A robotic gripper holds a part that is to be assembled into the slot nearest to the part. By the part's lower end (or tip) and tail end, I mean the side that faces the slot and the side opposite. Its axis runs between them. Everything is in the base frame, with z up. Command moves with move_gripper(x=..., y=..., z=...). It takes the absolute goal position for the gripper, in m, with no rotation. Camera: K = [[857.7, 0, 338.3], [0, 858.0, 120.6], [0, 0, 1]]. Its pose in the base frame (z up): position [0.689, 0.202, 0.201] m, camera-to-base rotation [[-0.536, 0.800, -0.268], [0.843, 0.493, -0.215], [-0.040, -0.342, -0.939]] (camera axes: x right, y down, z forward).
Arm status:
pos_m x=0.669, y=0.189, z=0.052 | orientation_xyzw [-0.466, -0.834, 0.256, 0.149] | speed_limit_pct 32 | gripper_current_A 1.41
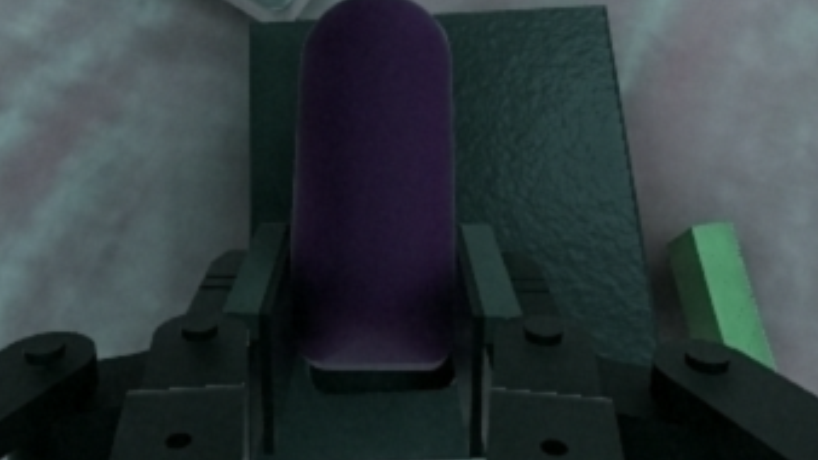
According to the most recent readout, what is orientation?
[-0.466, -0.834, 0.256, 0.149]

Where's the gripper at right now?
x=0.669, y=0.189, z=0.052

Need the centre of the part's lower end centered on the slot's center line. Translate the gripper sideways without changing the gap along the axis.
move_gripper(x=0.670, y=0.190, z=0.052)

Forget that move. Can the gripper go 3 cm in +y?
move_gripper(x=0.669, y=0.219, z=0.052)
